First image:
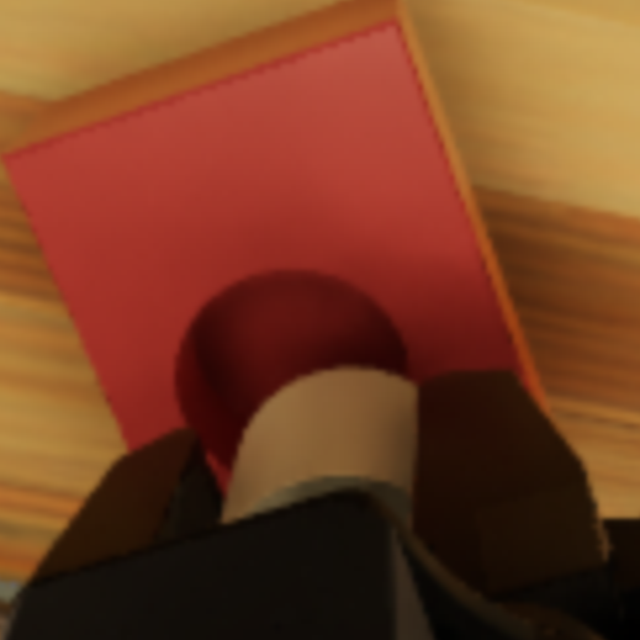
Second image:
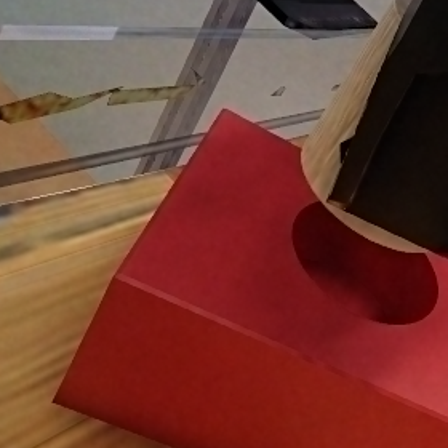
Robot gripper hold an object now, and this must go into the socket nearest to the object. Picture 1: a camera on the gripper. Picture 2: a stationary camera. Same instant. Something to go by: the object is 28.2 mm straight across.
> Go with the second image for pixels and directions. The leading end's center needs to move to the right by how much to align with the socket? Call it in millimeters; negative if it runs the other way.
+6

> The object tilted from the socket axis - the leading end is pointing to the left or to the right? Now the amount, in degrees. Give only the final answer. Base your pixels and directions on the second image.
left, 1°

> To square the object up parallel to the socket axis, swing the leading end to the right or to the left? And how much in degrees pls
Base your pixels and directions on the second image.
right, 1°

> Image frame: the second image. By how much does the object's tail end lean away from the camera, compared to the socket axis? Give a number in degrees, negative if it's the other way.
+1

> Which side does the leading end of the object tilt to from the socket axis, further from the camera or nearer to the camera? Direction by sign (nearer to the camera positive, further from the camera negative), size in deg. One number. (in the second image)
+1

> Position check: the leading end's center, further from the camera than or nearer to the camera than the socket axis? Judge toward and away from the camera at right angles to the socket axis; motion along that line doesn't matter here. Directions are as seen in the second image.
nearer

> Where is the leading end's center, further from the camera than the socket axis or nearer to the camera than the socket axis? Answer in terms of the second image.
nearer
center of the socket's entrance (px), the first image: (292, 380)
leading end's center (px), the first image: (352, 475)
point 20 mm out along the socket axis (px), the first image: (282, 446)
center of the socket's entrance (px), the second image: (368, 258)
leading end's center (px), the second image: (378, 190)
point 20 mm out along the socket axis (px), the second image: (423, 182)
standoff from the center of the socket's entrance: 18 mm
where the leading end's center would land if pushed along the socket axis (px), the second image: (328, 262)
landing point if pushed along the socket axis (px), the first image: (356, 413)
